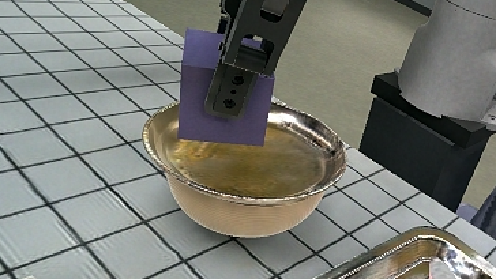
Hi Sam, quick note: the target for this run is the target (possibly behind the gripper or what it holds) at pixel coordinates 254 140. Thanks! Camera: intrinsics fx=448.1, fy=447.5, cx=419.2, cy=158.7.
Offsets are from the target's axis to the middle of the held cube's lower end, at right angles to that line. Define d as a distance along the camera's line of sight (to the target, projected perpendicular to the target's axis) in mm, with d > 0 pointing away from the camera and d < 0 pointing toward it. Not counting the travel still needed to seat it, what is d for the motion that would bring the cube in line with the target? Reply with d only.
9.2
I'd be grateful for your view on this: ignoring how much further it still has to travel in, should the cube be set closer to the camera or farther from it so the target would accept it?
farther
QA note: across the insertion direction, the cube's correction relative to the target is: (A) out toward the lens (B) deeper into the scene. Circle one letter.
B
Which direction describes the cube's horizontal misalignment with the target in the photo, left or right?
Left
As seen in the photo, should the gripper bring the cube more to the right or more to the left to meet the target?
It should bring it more to the right.
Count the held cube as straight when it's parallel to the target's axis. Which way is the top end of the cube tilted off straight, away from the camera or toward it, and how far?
Toward the camera, 3 degrees
